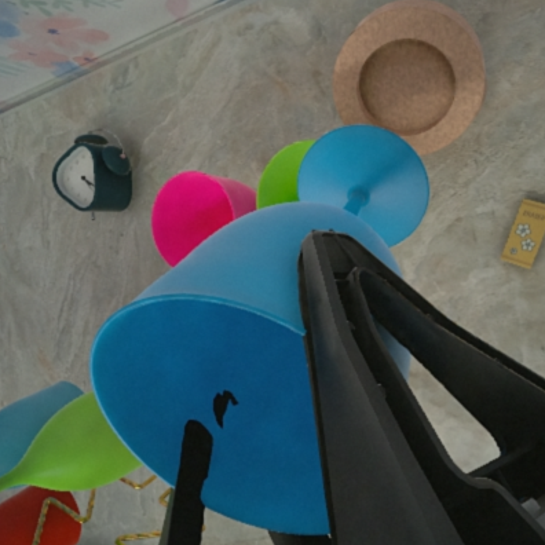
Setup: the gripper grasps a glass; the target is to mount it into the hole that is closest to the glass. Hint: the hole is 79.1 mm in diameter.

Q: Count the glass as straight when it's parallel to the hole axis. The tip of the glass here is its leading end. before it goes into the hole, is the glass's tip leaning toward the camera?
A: no

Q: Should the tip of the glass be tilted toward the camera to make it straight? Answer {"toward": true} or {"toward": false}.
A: {"toward": true}

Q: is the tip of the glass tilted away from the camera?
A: yes

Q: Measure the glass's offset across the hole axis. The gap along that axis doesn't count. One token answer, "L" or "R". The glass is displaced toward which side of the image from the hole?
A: L

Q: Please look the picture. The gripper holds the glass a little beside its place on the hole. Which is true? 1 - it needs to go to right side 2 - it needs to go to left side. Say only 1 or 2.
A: 1

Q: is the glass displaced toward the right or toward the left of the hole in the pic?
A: toward the left
